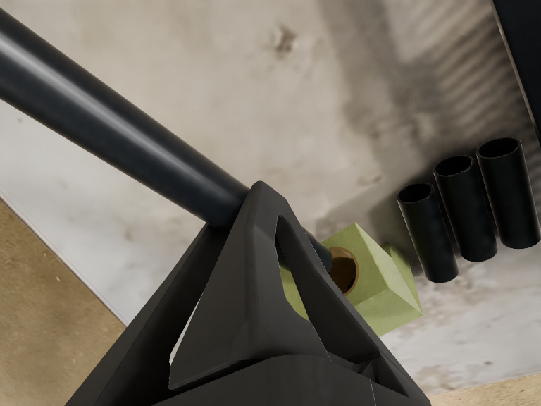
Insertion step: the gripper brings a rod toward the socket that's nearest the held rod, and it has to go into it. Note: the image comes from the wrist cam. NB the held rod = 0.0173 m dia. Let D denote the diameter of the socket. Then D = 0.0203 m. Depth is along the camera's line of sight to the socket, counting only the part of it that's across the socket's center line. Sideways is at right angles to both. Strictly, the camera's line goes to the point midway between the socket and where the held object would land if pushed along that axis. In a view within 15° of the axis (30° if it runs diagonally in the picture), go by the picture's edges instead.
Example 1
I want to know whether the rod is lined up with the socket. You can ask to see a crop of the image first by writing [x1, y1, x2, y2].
[210, 150, 440, 380]
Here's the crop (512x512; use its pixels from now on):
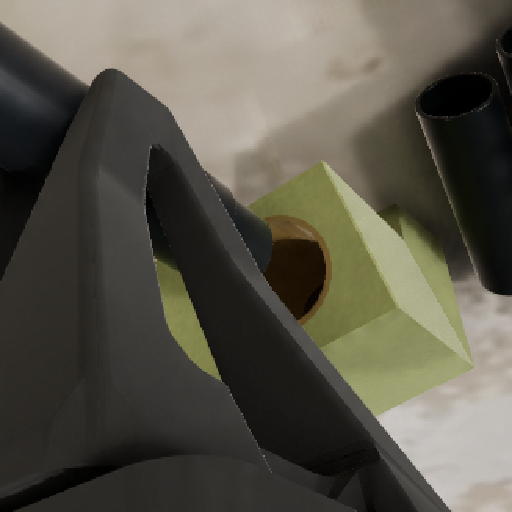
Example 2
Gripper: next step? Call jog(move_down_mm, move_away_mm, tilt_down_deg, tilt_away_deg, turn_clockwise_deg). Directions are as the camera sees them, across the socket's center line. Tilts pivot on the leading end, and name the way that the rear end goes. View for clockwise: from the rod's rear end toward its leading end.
jog(-0.4, -4.3, 0, -12, 0)
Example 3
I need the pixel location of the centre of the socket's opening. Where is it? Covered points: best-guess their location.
(273, 273)
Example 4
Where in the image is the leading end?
(238, 253)
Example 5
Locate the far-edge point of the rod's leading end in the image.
(214, 237)
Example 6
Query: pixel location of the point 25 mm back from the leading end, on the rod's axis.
(149, 194)
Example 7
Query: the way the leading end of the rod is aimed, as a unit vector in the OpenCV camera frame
[0.66, 0.48, 0.57]
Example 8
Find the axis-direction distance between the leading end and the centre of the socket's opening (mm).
6.8
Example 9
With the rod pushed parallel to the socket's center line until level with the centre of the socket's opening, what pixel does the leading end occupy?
(255, 264)
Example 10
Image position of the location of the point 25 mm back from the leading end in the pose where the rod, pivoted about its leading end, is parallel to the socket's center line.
(168, 207)
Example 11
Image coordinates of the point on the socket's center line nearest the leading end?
(257, 263)
